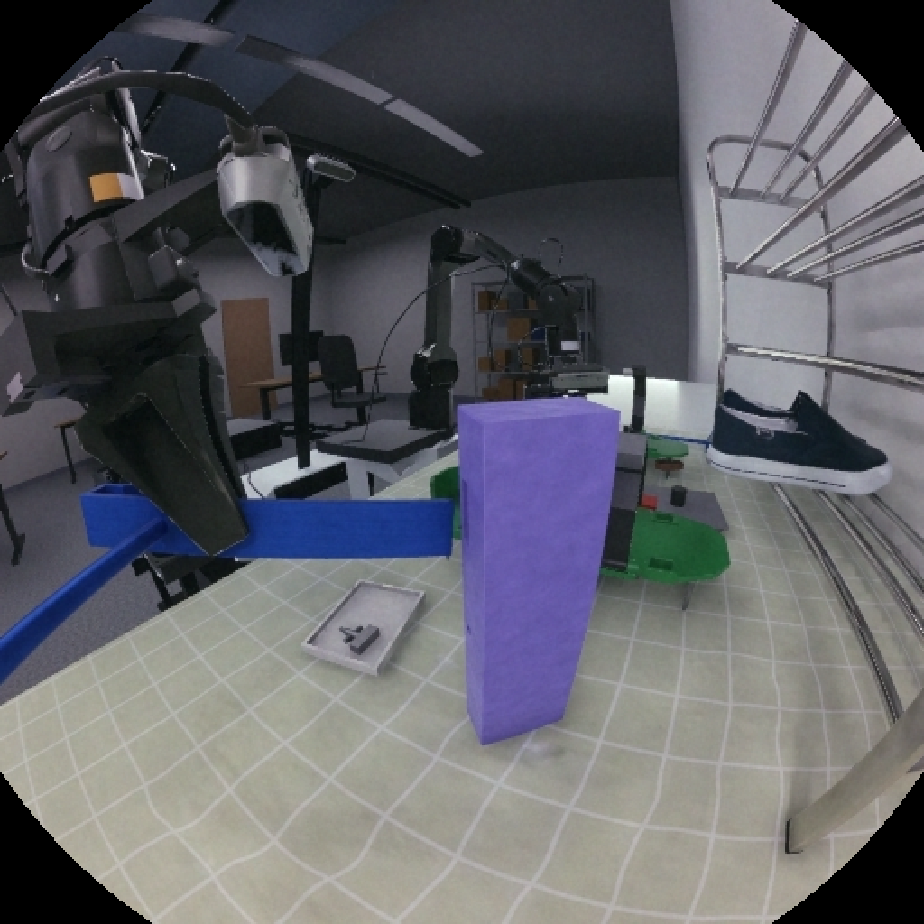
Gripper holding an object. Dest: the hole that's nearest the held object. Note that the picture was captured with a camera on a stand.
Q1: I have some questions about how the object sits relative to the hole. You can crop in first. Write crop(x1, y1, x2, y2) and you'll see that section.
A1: crop(200, 380, 520, 700)
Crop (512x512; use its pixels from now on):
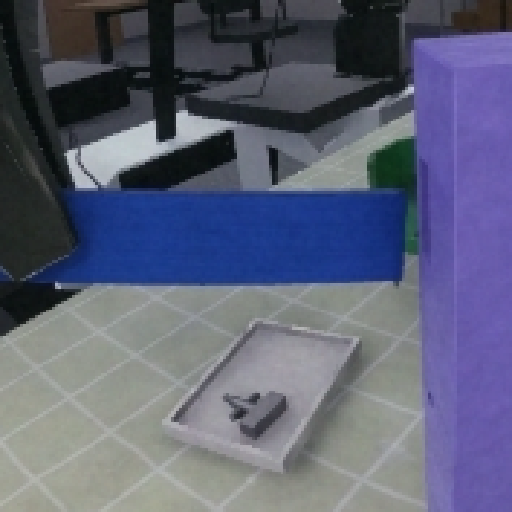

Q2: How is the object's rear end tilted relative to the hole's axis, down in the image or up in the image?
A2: Up

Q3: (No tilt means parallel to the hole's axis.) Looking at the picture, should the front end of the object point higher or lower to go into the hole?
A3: higher

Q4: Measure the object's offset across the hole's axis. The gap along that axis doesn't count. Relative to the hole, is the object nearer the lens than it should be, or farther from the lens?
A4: Farther

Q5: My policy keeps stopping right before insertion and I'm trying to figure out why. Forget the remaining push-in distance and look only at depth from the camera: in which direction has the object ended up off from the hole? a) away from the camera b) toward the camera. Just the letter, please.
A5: a

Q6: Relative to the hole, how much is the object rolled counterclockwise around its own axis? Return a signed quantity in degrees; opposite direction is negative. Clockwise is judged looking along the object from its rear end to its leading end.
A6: +7.9

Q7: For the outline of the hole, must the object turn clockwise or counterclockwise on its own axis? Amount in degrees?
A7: 7.9 degrees clockwise
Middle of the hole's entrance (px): [425, 212]
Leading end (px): [403, 235]
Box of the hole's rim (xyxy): [420, 156, 430, 267]
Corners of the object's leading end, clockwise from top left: [404, 188], [408, 192], [403, 281], [399, 274]
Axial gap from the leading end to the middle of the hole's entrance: 2.6 mm
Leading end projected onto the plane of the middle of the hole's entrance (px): [413, 233]
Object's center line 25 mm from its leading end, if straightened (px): [306, 250]
